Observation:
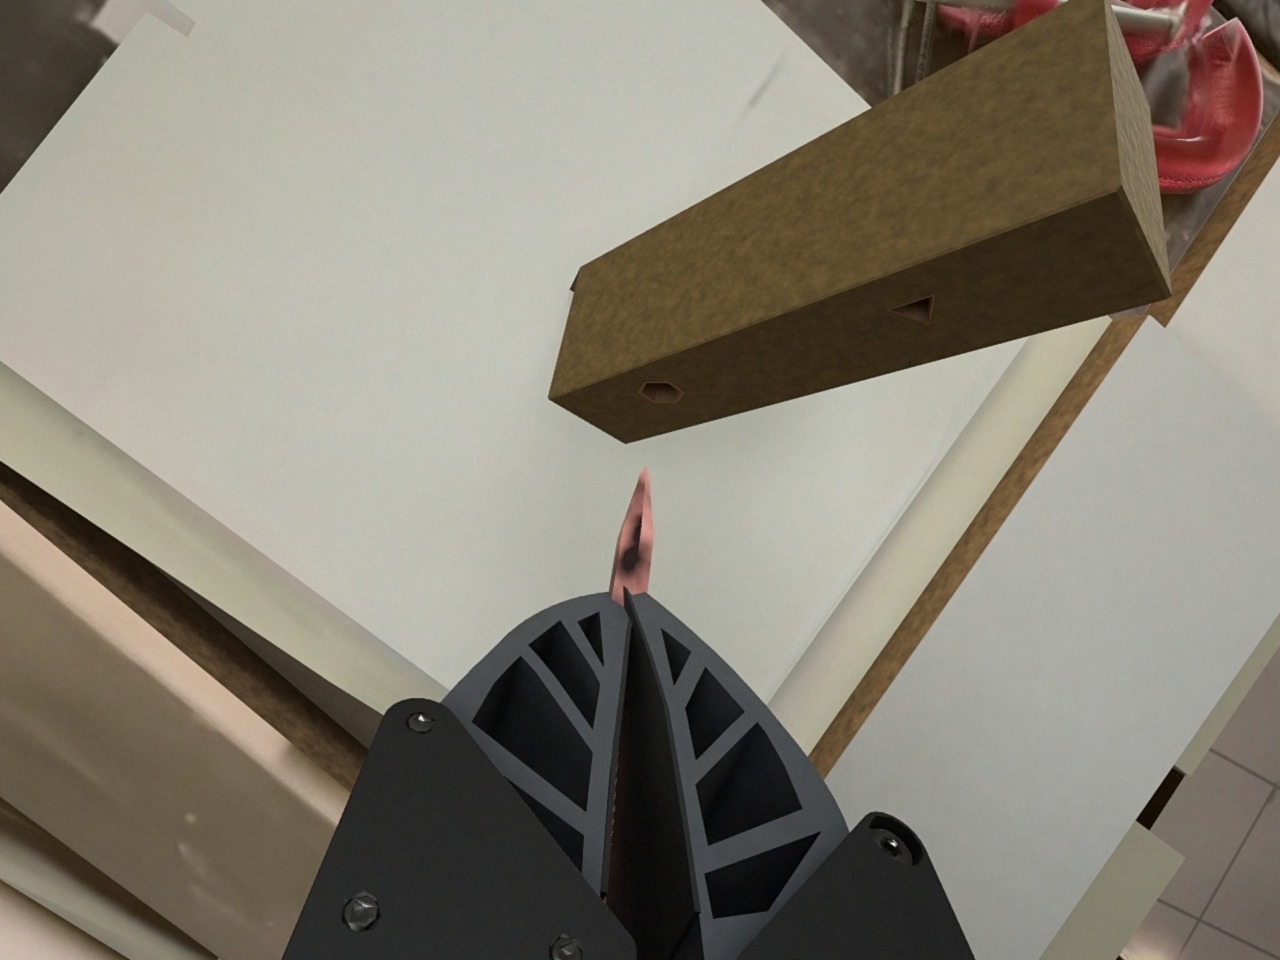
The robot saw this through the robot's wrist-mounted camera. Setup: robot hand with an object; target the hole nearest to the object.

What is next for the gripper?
Swing the object's rear end 21.9 deg further from the camera, pivoting on its leading end. Shift the object 2.1 mm further from the camera. Then guide it straight in.
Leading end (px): (645,465)
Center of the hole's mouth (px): (661,392)
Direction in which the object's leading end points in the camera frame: [0.11, -0.72, 0.69]
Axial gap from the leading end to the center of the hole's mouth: 18.7 mm
